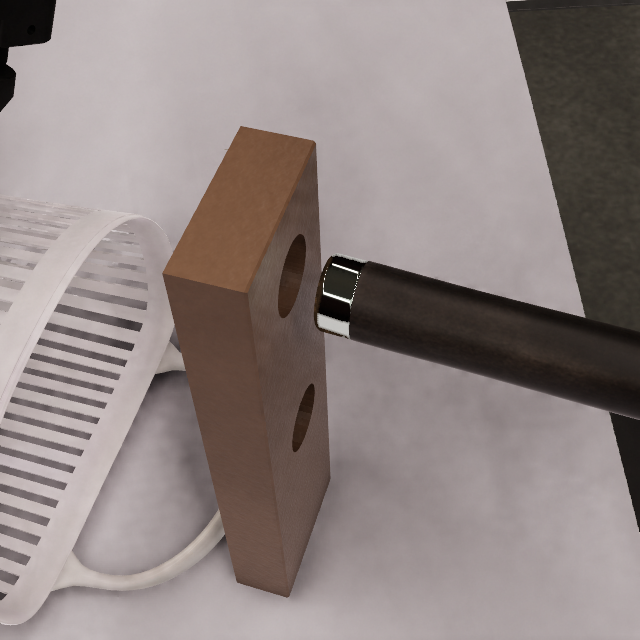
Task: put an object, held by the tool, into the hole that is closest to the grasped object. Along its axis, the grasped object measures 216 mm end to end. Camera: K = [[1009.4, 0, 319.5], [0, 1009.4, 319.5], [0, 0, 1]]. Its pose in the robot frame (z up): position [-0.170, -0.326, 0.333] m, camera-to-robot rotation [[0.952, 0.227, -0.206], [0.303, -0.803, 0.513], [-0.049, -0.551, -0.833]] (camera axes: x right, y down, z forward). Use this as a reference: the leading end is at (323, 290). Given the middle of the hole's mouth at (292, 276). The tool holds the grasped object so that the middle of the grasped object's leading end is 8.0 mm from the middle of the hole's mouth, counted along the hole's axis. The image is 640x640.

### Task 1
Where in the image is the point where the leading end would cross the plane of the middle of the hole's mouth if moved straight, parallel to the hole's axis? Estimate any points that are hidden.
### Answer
(291, 283)

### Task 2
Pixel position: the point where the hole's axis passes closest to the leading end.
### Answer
(324, 283)

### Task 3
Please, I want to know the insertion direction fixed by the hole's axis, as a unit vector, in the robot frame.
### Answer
[-1.00, 0.00, 0.00]

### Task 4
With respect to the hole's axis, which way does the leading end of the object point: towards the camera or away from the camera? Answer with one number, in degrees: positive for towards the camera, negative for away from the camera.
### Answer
0

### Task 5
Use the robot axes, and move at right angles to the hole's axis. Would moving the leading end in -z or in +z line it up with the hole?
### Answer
+z

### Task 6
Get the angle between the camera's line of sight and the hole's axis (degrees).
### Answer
76°

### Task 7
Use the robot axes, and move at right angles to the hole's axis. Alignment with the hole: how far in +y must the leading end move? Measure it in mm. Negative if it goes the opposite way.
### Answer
+1.2

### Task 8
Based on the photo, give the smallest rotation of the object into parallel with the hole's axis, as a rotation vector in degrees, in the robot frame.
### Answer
[0, -1, 0]

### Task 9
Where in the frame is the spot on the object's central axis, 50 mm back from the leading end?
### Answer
(535, 342)

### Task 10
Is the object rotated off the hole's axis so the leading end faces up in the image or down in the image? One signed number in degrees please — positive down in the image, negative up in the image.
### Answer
-1

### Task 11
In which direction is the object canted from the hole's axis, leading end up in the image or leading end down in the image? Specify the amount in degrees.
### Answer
Up, 1°

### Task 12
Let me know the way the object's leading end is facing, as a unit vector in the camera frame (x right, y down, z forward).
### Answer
[-0.95, -0.24, 0.20]

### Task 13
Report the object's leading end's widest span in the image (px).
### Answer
79 px

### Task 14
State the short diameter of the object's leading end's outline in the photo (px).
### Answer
16 px

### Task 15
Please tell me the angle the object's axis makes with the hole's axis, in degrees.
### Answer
1°
